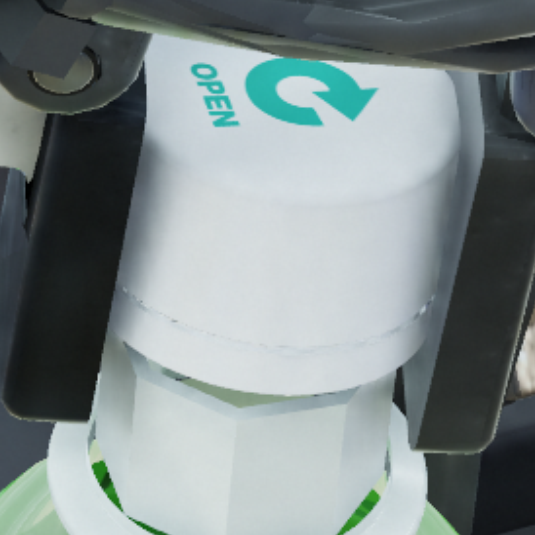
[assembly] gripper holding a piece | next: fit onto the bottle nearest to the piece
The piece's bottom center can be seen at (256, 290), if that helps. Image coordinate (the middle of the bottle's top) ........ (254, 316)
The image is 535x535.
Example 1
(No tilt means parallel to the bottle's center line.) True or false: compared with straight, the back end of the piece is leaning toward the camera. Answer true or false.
false

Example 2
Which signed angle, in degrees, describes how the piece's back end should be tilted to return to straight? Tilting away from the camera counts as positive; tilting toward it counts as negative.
-8°

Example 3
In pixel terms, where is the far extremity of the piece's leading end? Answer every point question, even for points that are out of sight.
(265, 188)

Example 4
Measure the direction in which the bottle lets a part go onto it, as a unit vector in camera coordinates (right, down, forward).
[-0.03, 0.72, 0.69]

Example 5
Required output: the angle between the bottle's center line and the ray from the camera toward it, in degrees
46

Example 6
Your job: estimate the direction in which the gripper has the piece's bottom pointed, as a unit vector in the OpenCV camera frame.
[-0.11, 0.80, 0.59]

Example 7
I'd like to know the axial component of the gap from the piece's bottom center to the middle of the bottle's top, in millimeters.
2.9

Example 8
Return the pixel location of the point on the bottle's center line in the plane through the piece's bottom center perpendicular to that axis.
(256, 292)

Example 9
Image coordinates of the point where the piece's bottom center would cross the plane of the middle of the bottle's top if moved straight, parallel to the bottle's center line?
(254, 315)
